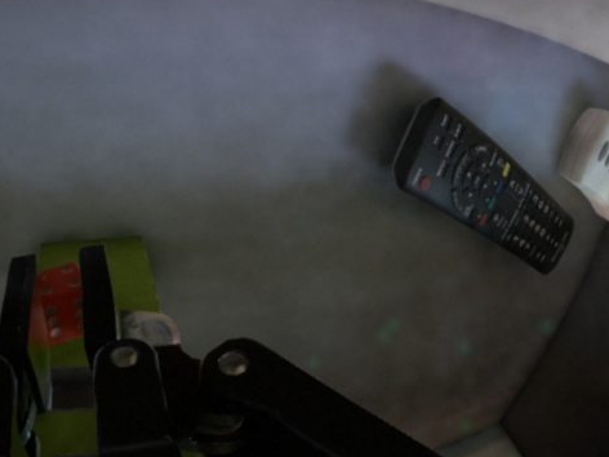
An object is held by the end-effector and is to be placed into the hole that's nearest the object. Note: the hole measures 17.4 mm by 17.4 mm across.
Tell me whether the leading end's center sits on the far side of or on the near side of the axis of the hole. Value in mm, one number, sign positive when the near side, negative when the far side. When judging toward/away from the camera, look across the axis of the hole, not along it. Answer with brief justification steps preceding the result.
Leading end at (64, 324), hole at (75, 387)
Gap along the axis ≈ 26.8 mm
Pushed straight in, it lands at (73, 388)
Its miss has a component of 0.7 px to the near side
Scale that way ≈ 2.34 px/mm
Offset = 0.7 / 2.34 = 0.3 mm
So: 0.3
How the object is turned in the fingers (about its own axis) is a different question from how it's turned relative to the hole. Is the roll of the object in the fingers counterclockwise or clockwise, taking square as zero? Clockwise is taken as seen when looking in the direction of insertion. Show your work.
Across its leading end, its midline runs from (39, 331) to (89, 316)
Square in the fingers, that would run from (38, 327) to (91, 320)
So it's rolled about 15° counterclockwise
So: counterclockwise
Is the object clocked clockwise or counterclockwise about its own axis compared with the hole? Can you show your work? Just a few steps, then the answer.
Across its leading end, its midline runs from (39, 331) to (89, 316)
Matched to the hole, that would run from (38, 327) to (91, 321)
So it's rolled about 16° counterclockwise
So: counterclockwise
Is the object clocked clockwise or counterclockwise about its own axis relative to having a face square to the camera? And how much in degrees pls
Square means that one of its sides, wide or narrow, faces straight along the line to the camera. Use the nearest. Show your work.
Across its leading end, its midline runs from (39, 331) to (89, 316)
Square to the camera, that would run from (39, 329) to (90, 318)
So it's rolled about 7° counterclockwise
So: counterclockwise, 7°
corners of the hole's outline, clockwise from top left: (48, 369), (100, 365), (104, 406), (47, 409)
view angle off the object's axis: 52°
